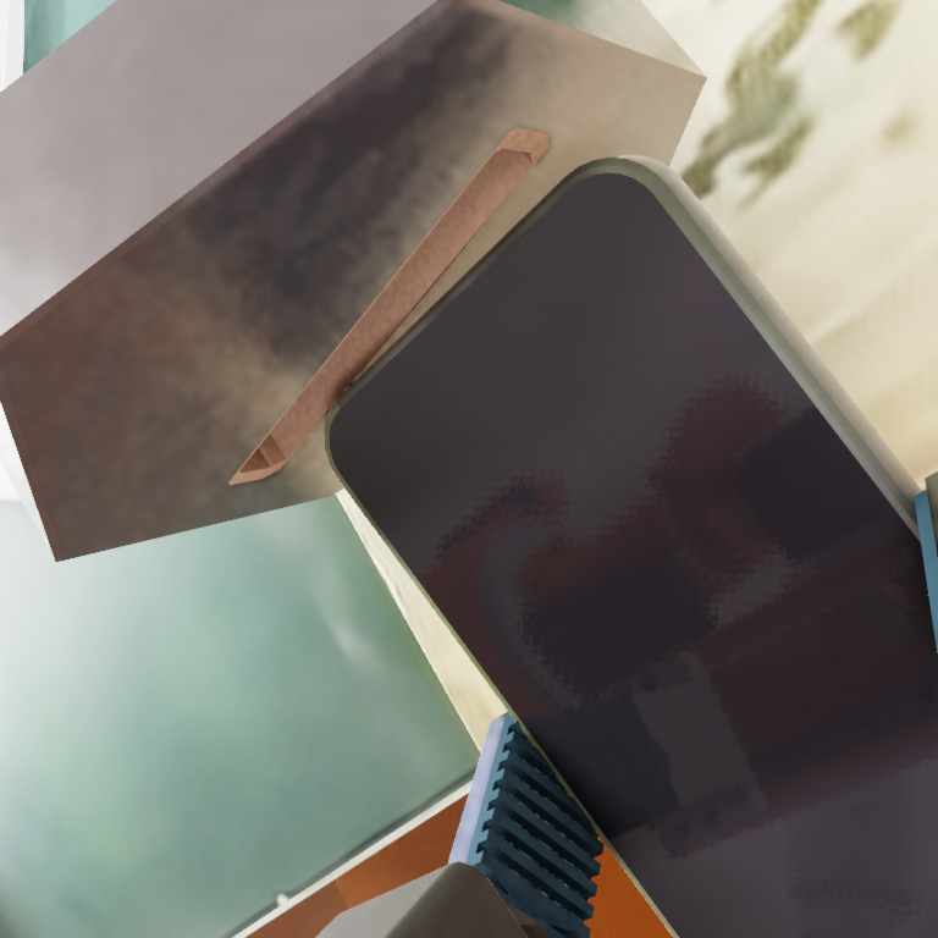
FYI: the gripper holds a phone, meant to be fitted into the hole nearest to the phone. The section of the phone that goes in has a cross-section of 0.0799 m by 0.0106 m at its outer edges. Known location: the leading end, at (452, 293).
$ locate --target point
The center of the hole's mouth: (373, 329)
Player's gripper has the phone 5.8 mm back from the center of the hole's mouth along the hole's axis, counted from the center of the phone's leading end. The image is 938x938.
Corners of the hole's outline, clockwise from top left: (498, 147), (540, 154), (281, 465), (237, 473)
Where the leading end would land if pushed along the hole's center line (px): (433, 267)
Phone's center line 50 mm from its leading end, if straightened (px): (633, 542)
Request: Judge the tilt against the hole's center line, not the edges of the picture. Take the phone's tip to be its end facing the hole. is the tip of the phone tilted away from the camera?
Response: no
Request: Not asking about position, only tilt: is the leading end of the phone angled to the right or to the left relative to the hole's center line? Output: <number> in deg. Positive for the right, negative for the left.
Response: -1
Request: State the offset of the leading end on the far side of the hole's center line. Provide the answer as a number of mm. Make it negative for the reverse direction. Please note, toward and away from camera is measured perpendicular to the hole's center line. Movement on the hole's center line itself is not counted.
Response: -6.4
